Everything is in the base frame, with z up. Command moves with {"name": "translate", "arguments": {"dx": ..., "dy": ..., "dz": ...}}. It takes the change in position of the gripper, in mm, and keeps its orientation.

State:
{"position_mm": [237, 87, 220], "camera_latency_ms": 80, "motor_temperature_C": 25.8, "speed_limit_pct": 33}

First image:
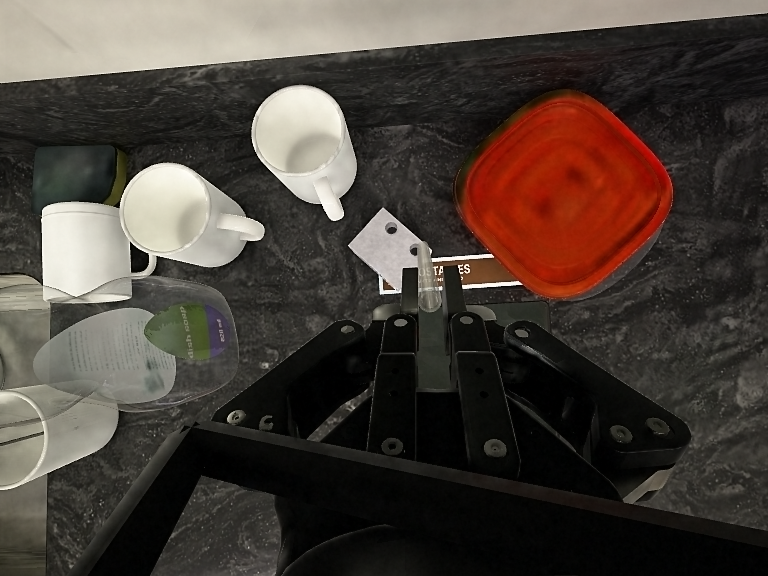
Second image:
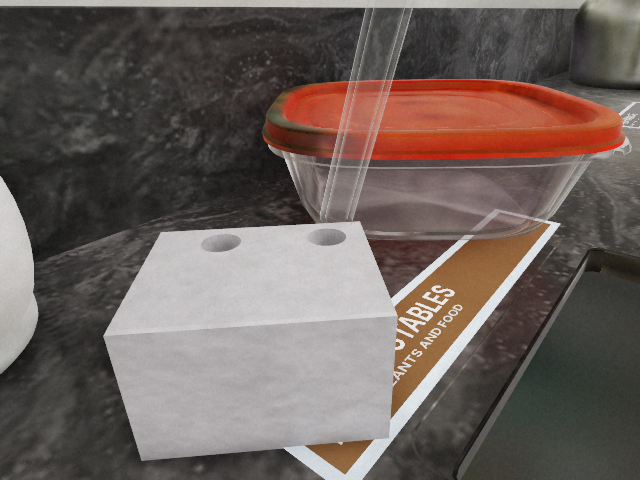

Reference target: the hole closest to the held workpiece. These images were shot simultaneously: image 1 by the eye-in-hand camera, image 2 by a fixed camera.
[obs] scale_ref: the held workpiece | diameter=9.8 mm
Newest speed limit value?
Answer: 33%
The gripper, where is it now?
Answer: [237, 87, 220]
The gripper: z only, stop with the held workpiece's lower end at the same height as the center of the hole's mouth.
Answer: {"name": "translate", "arguments": {"dx": 0, "dy": 0, "dz": -3}}
